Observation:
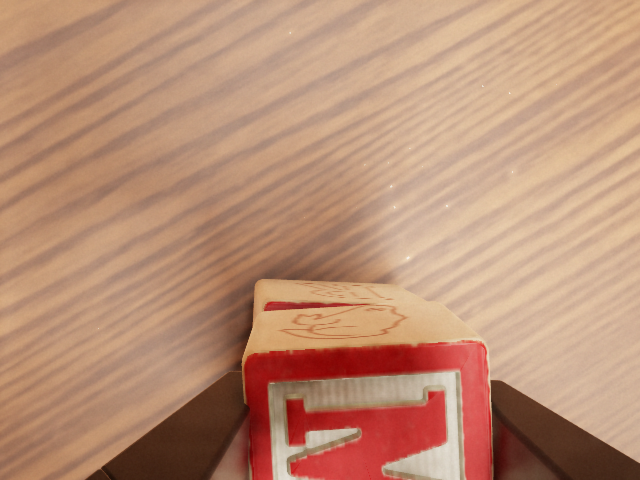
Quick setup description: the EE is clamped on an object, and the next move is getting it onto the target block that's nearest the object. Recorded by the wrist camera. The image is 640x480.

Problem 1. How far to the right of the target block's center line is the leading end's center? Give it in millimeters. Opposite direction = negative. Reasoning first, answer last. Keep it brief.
Leading end at [354, 398], target block at [348, 392]
Gap along the axis ≈ 4.6 mm
Pushed straight on, it lands at [349, 390]
Its miss has a component of 1.4 px to the right
Scale that way ≈ 5.96 px/mm
Offset = 1.4 / 5.96 = 0.2 mm
So: 0.2
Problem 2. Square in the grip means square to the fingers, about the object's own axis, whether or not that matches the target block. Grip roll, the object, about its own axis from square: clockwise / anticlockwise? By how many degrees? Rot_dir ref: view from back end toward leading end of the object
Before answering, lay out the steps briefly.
Across its leading end, its midline runs from [260, 403] to [447, 392]
Square in the fingers, that would run from [260, 395] to [447, 400]
So it's rolled about 5° anticlockwise
So: 5° anticlockwise
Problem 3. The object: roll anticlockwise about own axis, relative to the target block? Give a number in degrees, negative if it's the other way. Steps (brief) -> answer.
Across its leading end, its midline runs from [260, 403] to [447, 392]
Matched to the target block, that would run from [260, 393] to [447, 402]
So it's rolled about 6° anticlockwise
So: 6
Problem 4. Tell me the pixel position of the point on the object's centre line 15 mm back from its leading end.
[361, 427]
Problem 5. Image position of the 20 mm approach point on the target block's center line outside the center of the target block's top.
[371, 429]
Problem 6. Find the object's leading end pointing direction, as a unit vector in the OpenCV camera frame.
[-0.03, -0.07, 1.00]
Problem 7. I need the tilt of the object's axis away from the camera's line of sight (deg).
16
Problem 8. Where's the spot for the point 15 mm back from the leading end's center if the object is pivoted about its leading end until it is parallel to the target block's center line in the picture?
[372, 426]
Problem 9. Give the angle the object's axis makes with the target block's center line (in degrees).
6
